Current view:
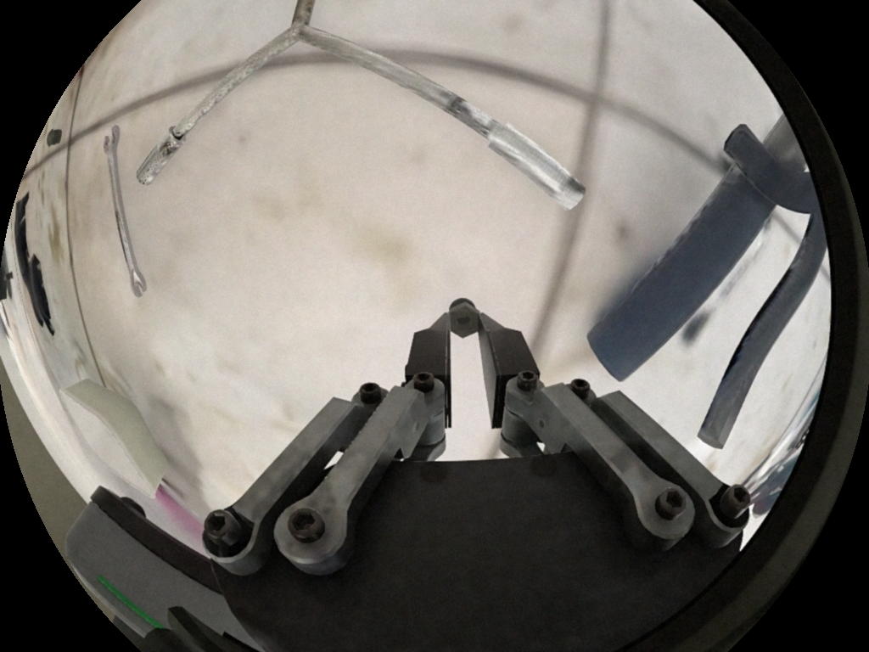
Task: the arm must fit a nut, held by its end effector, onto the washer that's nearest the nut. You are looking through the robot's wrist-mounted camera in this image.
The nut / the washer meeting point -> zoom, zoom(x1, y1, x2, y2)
zoom(410, 270, 510, 370)
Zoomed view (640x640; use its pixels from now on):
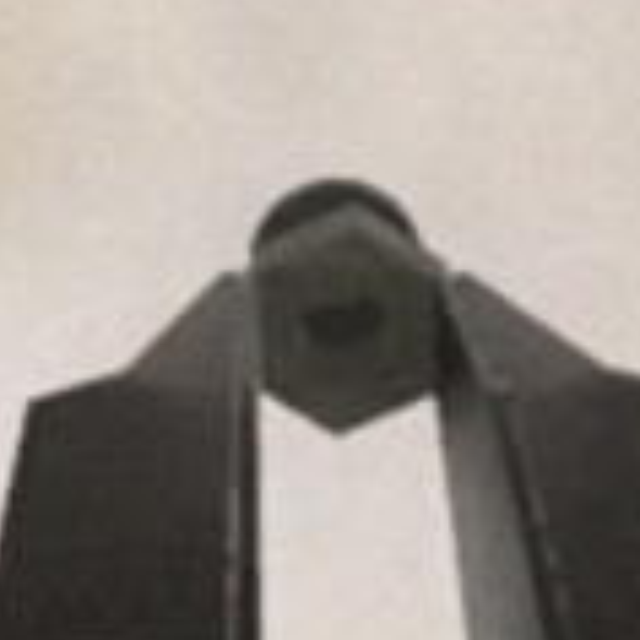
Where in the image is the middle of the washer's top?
(336,274)
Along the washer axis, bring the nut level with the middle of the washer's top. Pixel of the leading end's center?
(342,293)
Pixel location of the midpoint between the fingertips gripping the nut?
(343,301)
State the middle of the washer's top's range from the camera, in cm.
14.1 cm
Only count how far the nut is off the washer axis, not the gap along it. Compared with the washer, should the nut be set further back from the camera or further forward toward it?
Further forward
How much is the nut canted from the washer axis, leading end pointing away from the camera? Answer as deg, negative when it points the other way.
-1.5
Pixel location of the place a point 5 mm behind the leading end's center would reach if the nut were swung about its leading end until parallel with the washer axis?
(345,329)
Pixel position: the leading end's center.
(343,302)
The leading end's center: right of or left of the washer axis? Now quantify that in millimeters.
0 mm
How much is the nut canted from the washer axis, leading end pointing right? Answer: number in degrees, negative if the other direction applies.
-0.4
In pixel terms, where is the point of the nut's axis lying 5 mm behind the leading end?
(346,331)
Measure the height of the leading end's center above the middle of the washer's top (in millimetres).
2
